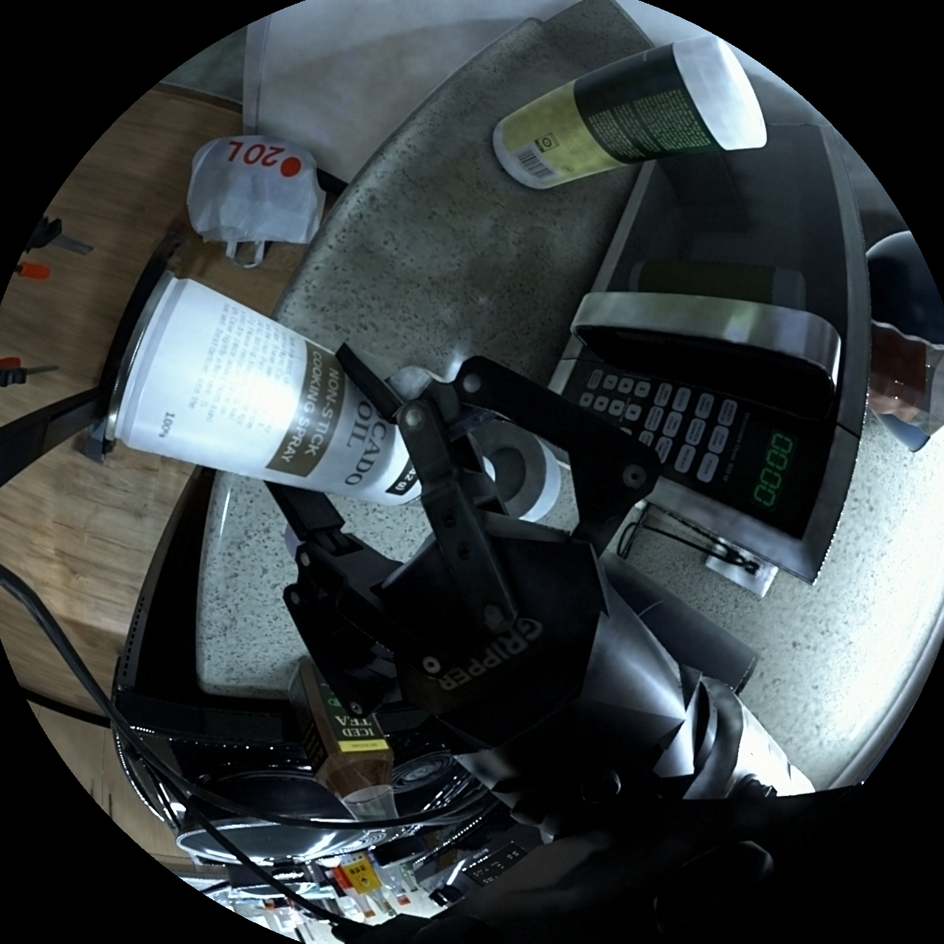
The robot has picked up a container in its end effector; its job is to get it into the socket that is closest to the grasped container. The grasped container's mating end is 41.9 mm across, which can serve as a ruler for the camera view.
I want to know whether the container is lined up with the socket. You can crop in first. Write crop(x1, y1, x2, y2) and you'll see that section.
crop(290, 310, 620, 640)
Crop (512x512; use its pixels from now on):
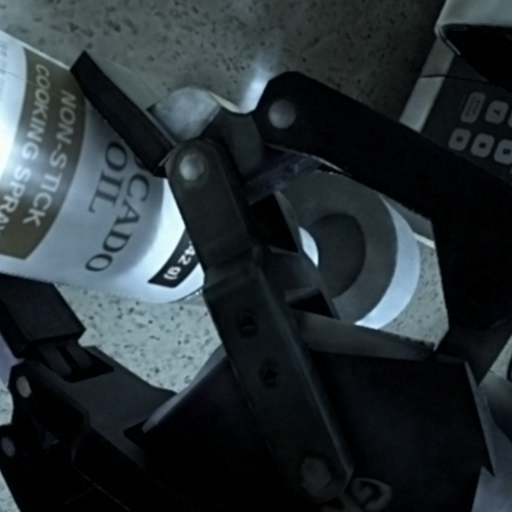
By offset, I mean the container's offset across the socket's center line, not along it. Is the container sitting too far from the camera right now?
Yes
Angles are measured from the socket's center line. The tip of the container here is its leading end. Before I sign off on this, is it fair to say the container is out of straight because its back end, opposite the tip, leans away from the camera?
Yes
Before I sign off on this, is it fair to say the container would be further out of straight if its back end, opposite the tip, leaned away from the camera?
Yes
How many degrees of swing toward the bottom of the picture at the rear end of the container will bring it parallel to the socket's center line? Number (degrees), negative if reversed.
2
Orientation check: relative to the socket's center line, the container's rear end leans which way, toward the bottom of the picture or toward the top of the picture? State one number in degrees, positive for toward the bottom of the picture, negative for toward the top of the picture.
-2
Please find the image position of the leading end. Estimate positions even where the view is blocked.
[286, 261]
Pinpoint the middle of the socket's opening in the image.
[316, 251]
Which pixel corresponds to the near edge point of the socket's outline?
[363, 266]
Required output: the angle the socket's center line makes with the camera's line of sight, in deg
23°
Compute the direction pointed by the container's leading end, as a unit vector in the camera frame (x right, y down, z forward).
[0.51, 0.20, 0.84]
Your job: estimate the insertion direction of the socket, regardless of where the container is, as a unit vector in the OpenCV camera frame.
[0.42, 0.14, 0.89]
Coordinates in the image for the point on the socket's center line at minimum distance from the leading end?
[313, 249]
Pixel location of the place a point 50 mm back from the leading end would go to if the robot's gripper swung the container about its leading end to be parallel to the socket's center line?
[224, 243]
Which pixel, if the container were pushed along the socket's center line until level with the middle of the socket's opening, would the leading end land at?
[290, 262]
